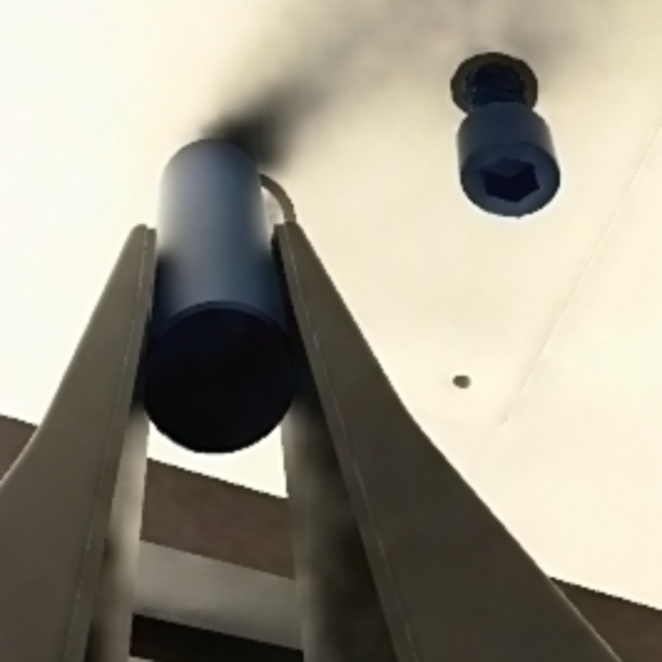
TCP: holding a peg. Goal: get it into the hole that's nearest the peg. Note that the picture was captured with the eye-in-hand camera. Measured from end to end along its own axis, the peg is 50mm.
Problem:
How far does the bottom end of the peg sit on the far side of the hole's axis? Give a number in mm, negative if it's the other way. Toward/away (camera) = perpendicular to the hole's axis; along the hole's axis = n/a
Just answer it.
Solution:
-9.6
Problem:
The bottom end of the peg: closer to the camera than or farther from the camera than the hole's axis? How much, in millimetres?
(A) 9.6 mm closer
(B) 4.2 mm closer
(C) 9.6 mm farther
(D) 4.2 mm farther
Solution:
A
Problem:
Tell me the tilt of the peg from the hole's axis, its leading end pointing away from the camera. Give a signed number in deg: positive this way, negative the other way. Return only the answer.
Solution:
23
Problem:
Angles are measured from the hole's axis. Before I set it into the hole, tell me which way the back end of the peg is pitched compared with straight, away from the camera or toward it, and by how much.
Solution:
Toward the camera by 23°
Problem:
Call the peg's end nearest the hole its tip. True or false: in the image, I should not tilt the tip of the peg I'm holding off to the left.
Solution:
True
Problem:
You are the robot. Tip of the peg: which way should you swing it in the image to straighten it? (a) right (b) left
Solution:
a
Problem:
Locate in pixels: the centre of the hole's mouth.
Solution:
[233, 216]
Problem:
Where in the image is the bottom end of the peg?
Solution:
[210, 187]
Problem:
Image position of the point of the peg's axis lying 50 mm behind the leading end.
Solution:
[218, 379]
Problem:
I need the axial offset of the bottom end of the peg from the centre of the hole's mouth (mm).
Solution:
5.0 mm
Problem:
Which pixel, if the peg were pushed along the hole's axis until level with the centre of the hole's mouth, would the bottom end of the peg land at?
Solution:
[216, 165]
